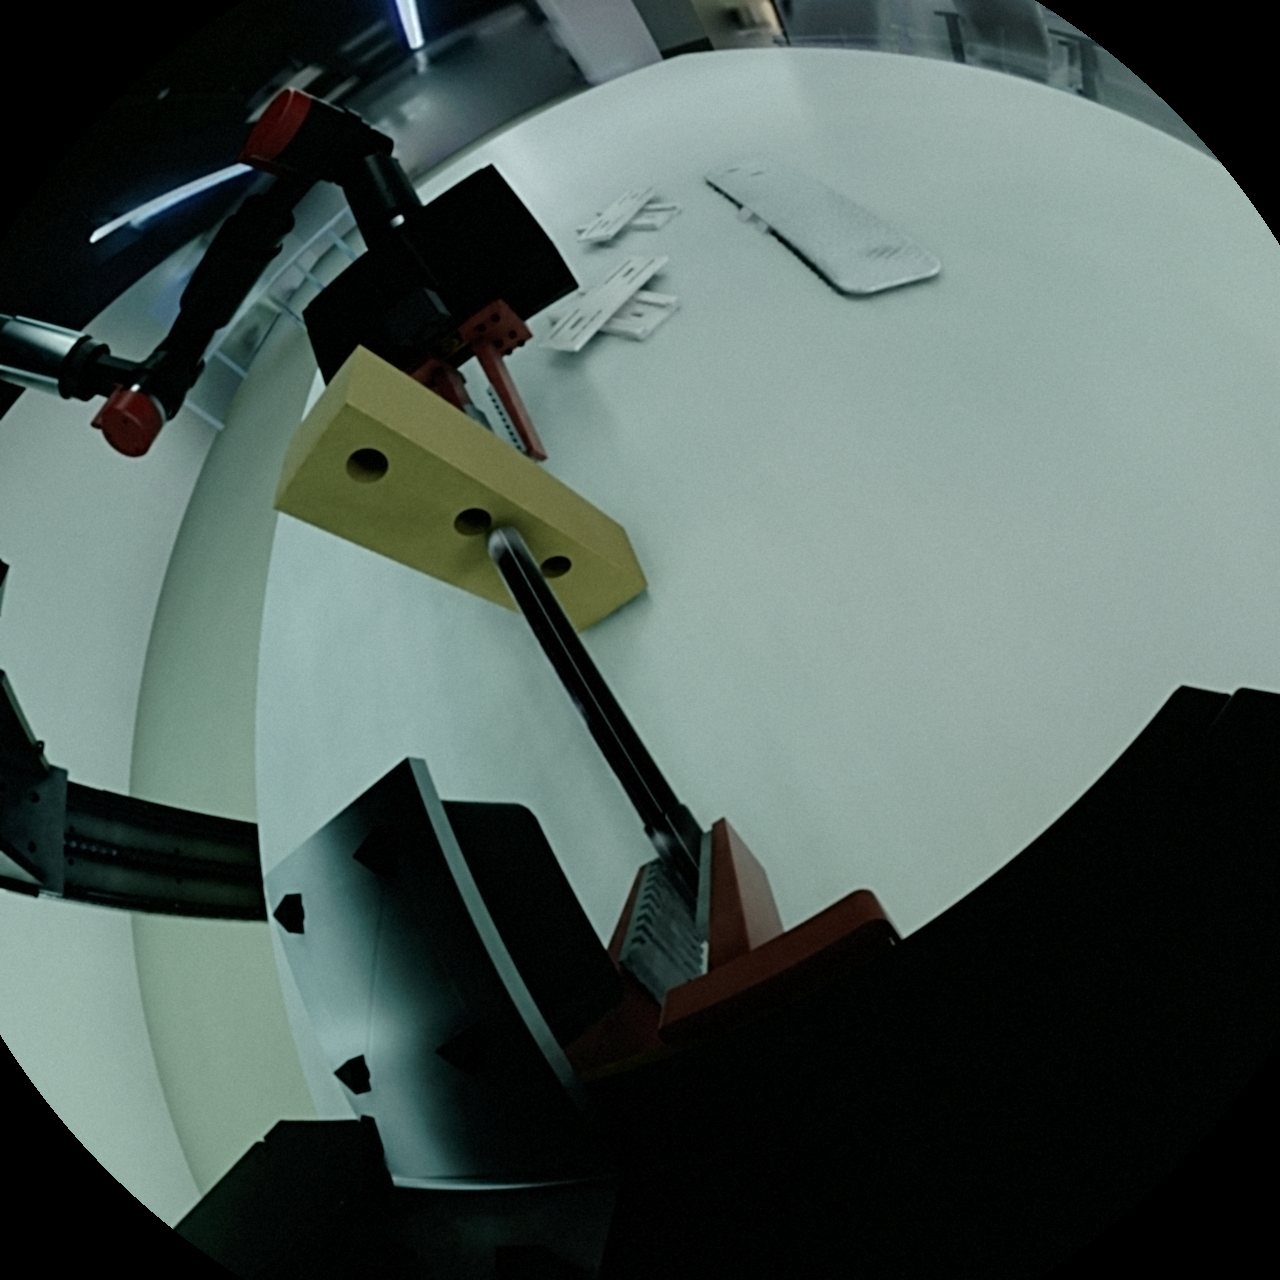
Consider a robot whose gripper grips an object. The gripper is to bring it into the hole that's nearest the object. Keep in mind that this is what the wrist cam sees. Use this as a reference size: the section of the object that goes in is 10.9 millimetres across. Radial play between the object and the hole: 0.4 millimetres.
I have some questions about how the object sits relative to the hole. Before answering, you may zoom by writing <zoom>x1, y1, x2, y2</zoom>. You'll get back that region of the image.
<zoom>420, 480, 560, 620</zoom>
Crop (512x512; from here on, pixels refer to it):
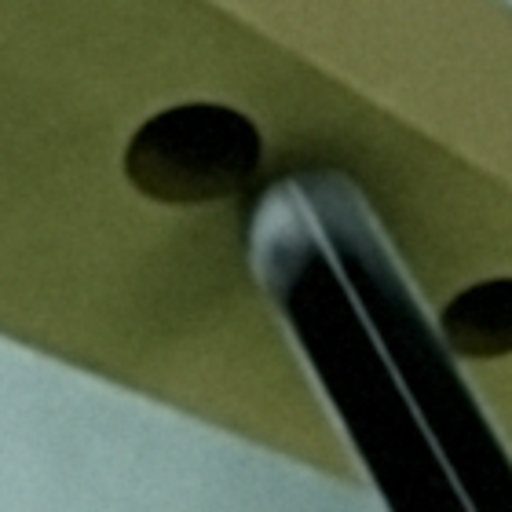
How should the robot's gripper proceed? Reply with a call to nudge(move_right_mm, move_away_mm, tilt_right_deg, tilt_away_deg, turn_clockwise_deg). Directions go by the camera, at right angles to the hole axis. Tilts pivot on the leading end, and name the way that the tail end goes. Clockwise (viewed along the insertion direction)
nudge(-7.7, -5.1, -13, -4, 0)
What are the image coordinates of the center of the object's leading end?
[294, 207]
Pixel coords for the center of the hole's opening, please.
[192, 156]
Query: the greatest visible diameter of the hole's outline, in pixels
139
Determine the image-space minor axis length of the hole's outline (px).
100
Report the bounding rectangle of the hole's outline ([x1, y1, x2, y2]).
[123, 103, 261, 205]
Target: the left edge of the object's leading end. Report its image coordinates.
[236, 230]
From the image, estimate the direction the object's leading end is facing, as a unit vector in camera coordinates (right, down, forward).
[-0.51, -0.78, 0.35]
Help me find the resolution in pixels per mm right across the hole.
11.7
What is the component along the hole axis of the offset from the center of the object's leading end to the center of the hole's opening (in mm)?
4
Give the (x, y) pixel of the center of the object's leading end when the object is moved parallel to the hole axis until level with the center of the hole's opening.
[287, 178]
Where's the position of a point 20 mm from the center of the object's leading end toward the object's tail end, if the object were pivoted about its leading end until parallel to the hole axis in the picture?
[332, 385]
